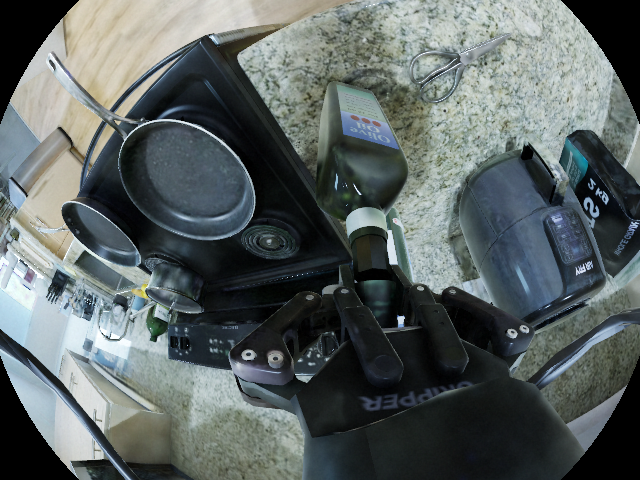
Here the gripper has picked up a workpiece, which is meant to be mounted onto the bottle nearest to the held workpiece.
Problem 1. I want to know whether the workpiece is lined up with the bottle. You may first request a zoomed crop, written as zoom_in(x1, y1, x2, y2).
zoom_in(340, 240, 440, 340)
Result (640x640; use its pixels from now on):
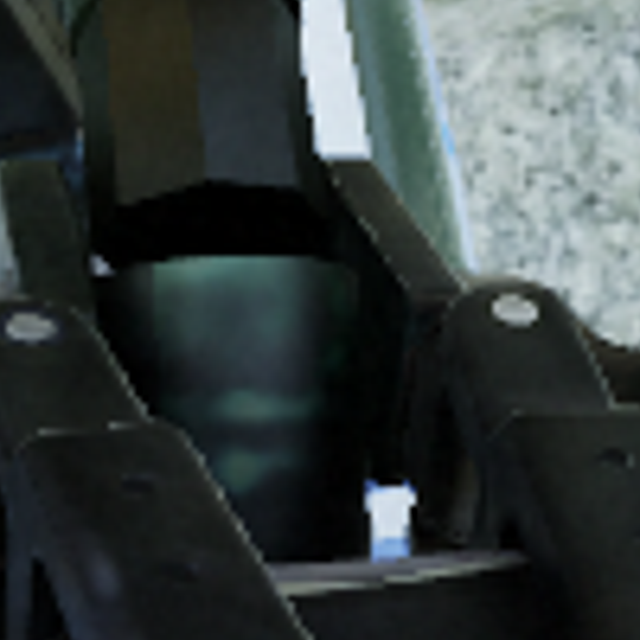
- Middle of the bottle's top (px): (209, 239)
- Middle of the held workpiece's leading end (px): (209, 290)
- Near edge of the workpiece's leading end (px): (204, 256)
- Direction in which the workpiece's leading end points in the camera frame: [0.01, -0.92, 0.40]
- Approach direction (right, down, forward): [0.02, -0.80, 0.60]
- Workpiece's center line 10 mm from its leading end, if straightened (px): (217, 379)
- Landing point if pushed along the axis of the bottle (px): (204, 241)
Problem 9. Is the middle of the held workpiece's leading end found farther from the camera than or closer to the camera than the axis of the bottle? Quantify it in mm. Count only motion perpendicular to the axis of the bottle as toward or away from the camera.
0.3 mm farther
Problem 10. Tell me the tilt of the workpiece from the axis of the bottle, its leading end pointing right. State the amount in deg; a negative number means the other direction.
+2
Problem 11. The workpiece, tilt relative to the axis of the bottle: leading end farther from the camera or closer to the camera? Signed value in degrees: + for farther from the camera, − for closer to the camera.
-13
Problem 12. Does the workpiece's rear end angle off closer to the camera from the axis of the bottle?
No
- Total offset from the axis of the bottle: 0.6 mm
